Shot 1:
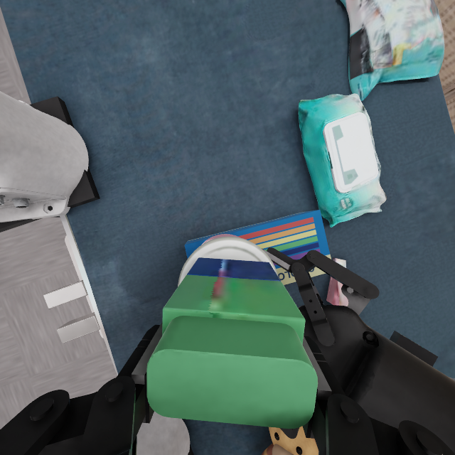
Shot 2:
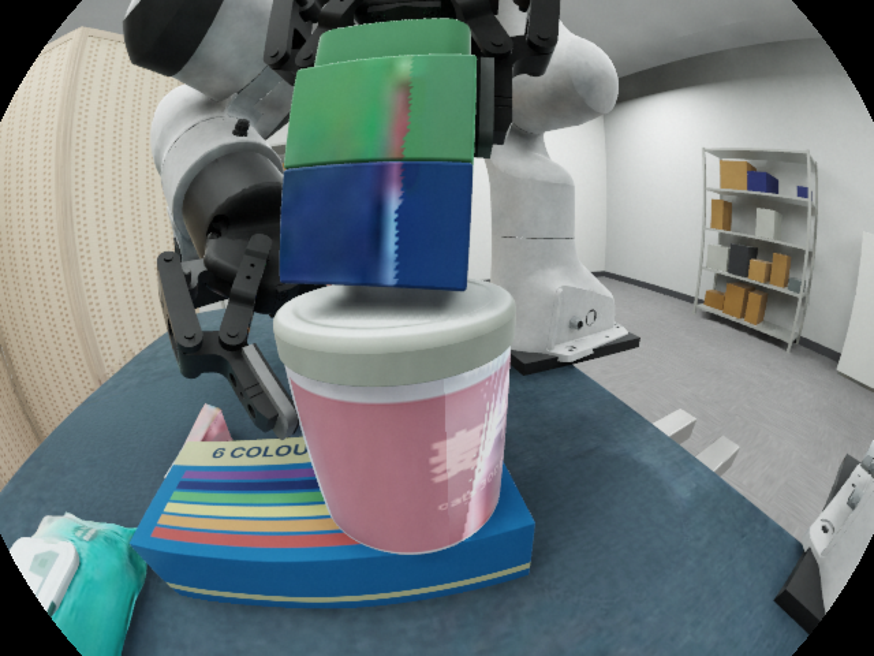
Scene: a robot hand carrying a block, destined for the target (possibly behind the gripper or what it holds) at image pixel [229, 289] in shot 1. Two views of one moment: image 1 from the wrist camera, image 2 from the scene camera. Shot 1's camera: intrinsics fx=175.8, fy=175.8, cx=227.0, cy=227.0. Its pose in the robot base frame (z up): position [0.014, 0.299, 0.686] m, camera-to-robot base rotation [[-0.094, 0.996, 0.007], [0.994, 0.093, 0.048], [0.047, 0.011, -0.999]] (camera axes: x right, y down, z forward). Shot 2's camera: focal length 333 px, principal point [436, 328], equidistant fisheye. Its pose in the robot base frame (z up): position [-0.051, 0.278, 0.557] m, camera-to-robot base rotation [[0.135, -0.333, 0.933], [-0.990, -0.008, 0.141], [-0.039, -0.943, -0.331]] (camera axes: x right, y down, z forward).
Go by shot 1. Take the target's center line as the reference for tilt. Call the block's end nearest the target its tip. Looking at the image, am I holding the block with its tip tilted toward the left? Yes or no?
No

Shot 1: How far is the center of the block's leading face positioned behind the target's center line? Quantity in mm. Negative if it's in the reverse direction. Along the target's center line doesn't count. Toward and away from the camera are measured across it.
0.8
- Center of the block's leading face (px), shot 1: [231, 293]
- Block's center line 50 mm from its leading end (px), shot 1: [230, 334]
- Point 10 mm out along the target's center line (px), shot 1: [230, 293]
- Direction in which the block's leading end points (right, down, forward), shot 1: [0.04, -0.12, 0.99]
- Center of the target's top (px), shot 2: [392, 295]
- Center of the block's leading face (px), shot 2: [388, 278]
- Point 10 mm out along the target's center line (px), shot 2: [390, 270]
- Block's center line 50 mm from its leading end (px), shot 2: [394, 152]
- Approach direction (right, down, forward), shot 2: [0.04, 0.94, 0.33]
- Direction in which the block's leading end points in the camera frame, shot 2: [-0.05, 0.97, 0.23]
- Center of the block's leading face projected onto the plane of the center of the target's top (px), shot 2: [389, 295]
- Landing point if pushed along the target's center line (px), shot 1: [231, 290]
